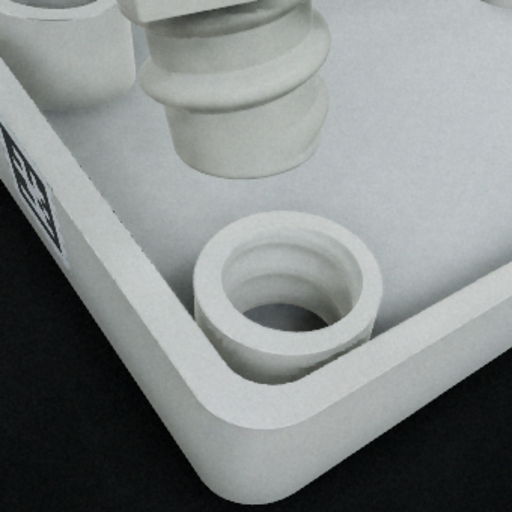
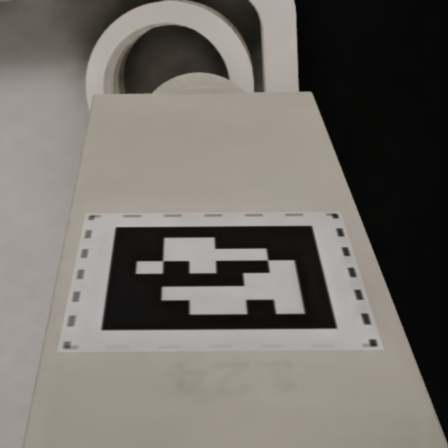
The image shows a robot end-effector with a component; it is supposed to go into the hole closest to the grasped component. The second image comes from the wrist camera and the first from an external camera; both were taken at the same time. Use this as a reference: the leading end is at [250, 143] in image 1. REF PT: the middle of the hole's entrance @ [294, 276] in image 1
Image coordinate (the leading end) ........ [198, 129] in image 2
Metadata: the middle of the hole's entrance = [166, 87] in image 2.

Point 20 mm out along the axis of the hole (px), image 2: [158, 98]
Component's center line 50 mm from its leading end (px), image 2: [208, 273]
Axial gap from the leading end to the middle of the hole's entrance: 30.5 mm
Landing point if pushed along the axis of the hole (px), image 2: [205, 108]
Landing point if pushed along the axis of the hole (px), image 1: [244, 275]

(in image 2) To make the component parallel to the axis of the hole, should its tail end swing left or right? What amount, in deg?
Left, 4°

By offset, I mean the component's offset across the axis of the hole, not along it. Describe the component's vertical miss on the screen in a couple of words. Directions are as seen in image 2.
Too far down

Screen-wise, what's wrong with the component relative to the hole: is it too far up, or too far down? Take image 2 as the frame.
It's too far down on the screen.

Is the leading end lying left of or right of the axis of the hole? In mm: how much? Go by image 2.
Right, 7.5 mm

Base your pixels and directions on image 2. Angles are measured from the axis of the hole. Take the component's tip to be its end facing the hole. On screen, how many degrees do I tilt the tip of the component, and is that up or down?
13°, down

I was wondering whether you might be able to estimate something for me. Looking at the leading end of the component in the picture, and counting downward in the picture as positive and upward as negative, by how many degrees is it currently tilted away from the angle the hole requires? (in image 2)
-13°
